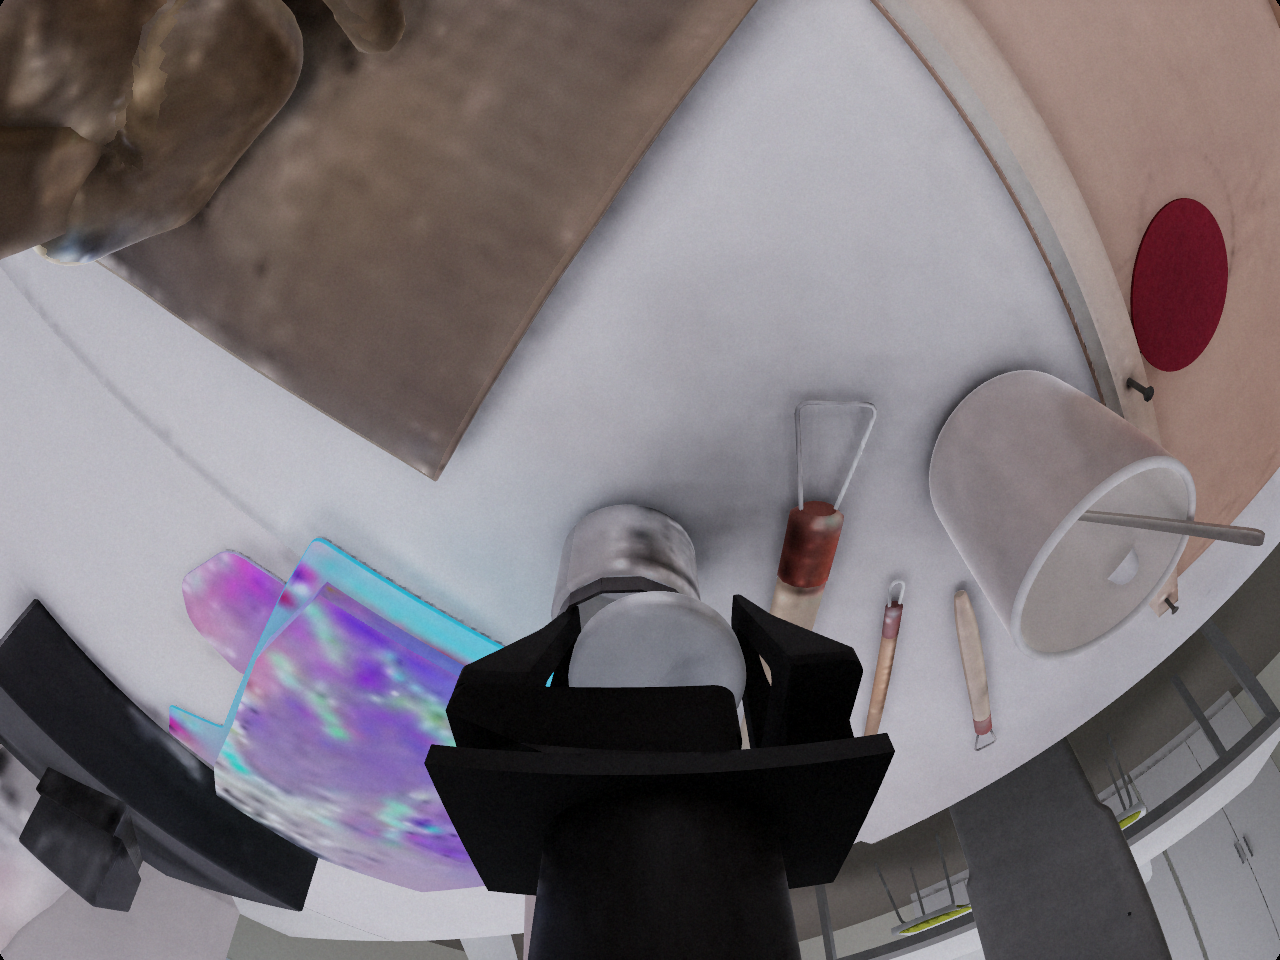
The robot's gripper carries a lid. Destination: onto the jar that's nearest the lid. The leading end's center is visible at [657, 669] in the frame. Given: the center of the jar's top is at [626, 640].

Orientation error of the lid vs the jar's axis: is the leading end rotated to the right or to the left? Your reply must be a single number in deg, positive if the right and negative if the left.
0.6
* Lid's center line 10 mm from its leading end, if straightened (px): [657, 692]
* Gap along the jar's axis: 17 mm
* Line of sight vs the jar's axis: 48.0°
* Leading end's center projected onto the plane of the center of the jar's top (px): [656, 635]
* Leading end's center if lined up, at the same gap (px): [625, 675]
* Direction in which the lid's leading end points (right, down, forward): [0.01, -0.16, 0.99]
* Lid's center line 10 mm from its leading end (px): [657, 684]

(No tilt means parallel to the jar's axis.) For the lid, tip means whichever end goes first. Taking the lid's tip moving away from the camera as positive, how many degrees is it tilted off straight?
21.7°

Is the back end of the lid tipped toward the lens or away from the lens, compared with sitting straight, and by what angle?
Toward the lens, 21.7°

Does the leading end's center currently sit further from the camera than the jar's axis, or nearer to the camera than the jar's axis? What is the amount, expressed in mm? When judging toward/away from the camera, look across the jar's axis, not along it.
Nearer, 3 mm
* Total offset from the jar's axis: 12 mm
